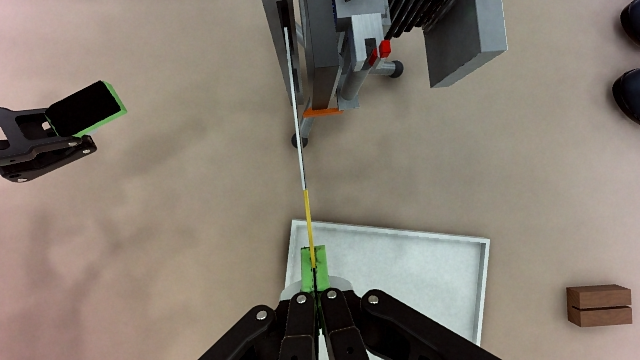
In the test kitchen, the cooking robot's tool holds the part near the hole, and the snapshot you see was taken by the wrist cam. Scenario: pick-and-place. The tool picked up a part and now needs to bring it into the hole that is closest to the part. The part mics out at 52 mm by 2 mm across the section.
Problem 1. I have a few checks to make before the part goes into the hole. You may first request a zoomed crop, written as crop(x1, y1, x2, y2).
crop(80, 0, 430, 350)
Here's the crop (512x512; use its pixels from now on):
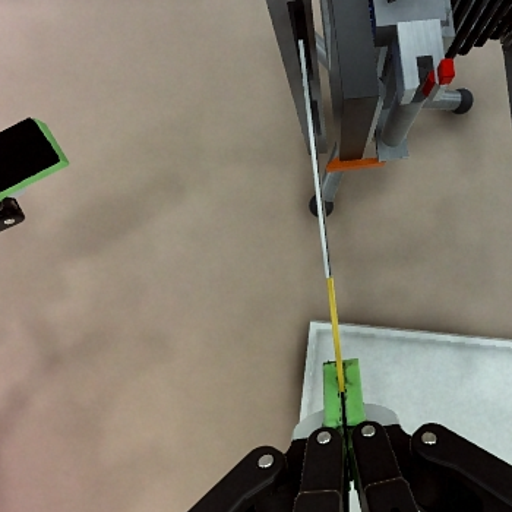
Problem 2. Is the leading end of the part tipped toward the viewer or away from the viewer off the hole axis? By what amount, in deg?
1° away
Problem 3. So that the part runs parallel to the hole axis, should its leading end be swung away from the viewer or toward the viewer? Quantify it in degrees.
1° toward
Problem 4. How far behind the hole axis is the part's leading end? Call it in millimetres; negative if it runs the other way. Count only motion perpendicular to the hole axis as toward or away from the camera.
-1.8
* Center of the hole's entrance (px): (302, 47)
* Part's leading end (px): (307, 78)
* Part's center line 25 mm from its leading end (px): (313, 134)
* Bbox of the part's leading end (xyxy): [298, 39, 313, 106]
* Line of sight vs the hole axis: 58°
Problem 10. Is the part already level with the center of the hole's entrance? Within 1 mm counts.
No
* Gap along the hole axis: 14.8 mm
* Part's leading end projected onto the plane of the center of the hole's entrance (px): (303, 45)
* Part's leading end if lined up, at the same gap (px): (306, 80)
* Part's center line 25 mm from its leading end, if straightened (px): (314, 135)
